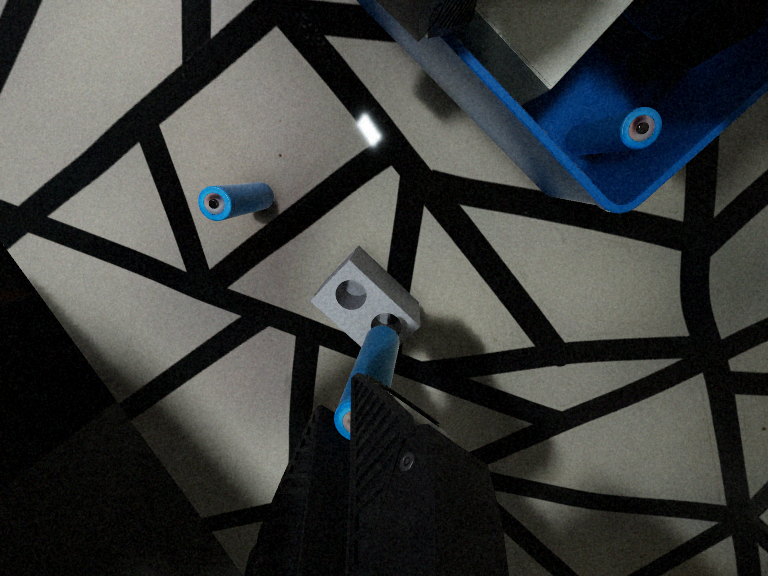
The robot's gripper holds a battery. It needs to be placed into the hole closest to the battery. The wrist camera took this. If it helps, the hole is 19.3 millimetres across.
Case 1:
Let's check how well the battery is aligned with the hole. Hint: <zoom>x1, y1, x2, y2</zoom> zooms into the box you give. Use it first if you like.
<zoom>330, 250, 470, 390</zoom>
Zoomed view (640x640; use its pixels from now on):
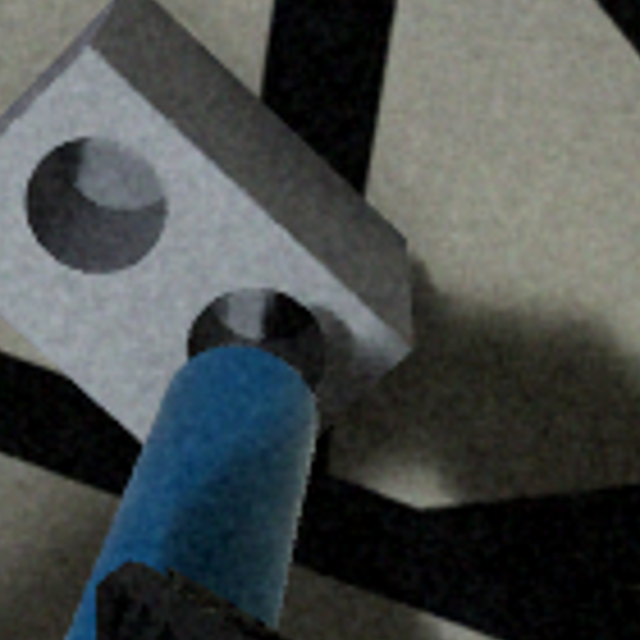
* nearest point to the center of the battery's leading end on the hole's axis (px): (238, 471)
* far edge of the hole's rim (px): (246, 416)
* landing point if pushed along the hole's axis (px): (257, 304)
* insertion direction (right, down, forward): [0.06, -0.30, 0.95]
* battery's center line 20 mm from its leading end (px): (214, 501)
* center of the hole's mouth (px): (256, 353)
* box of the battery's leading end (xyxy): [162, 343, 318, 483]
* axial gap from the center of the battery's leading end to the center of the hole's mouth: 35.2 mm
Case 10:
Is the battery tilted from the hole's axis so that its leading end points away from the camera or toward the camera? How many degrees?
3° toward
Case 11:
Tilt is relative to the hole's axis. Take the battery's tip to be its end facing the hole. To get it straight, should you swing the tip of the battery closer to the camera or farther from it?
farther
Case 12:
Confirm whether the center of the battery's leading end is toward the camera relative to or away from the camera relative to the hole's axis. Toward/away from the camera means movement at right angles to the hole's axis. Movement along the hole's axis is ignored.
toward
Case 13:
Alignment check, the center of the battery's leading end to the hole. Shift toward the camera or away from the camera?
away
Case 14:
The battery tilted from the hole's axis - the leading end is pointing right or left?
right
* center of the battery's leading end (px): (240, 414)
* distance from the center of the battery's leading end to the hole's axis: 7.3 mm
